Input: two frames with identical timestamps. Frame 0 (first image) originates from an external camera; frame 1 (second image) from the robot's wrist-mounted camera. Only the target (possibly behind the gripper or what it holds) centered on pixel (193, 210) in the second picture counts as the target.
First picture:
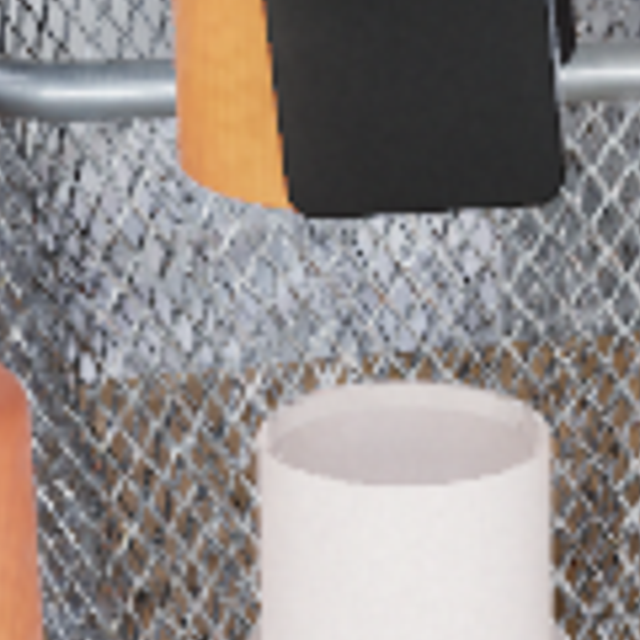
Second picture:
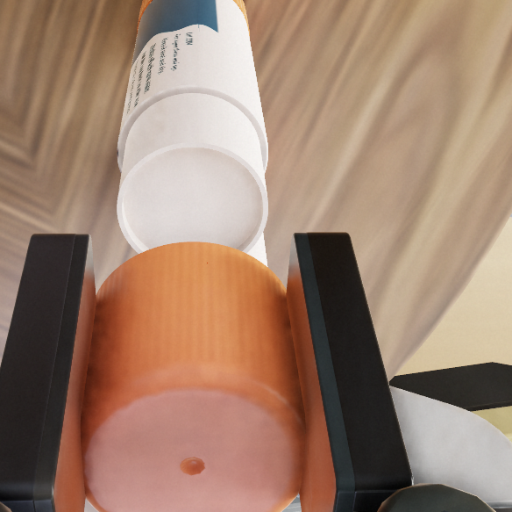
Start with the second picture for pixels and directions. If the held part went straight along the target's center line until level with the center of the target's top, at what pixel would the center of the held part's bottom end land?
(193, 231)

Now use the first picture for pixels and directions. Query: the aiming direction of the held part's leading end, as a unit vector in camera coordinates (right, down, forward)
[-0.02, 0.91, 0.41]

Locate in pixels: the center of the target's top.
(404, 431)

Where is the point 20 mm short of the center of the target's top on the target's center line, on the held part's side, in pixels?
(399, 202)

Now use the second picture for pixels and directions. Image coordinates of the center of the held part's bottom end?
(192, 325)

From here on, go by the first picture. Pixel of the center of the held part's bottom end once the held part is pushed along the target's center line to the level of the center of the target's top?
(358, 431)

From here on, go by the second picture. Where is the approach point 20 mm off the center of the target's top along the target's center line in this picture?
(192, 285)

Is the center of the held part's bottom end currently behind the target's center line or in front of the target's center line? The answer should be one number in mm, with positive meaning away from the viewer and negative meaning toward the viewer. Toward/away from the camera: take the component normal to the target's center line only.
4

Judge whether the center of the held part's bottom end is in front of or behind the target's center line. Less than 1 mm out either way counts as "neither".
Behind

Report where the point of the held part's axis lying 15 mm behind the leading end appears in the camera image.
(192, 405)

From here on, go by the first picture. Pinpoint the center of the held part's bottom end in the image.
(351, 156)

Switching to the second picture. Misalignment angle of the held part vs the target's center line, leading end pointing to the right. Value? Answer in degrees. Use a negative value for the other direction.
-0.2

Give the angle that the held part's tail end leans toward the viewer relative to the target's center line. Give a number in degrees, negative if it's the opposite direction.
-0.5
